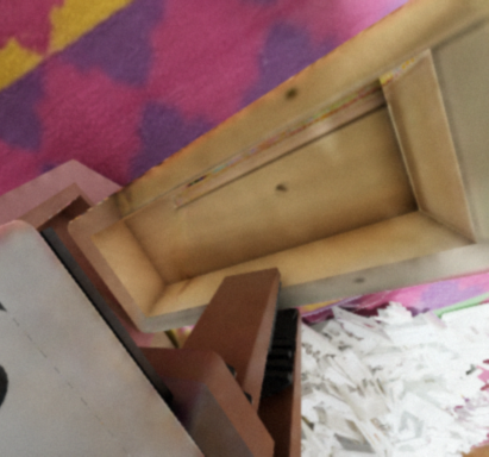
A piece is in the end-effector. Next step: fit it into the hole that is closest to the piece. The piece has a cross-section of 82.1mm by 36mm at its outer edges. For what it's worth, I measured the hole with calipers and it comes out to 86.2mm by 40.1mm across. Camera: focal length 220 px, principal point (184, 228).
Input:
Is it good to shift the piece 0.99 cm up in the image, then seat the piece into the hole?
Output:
Not yet. Swing the piece's back end 5° closer to the camera, pivoting on its leading end. Roll it 10° counterclockwise, as seen from its back end. Then make that move, and slide it straight in.
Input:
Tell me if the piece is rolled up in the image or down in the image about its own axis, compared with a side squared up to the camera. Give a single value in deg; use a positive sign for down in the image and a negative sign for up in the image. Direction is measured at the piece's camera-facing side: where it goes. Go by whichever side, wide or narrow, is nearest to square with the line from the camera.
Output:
18
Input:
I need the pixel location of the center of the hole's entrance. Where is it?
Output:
(106, 257)
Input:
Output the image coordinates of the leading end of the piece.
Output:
(122, 267)
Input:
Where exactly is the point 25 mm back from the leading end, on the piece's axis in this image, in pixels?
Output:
(149, 256)
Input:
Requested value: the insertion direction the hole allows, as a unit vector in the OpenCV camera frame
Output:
[-0.77, 0.32, 0.55]
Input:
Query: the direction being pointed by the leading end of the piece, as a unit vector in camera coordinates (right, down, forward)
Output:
[-0.81, 0.35, 0.47]
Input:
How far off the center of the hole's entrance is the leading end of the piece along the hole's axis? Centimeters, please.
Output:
1.21 cm
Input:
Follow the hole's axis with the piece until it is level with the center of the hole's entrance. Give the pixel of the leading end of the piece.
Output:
(111, 271)
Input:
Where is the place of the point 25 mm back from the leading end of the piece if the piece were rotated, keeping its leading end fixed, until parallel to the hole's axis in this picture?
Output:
(147, 258)
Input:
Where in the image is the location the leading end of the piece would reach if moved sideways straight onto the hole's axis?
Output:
(117, 253)
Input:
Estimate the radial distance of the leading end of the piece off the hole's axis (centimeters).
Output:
0.99
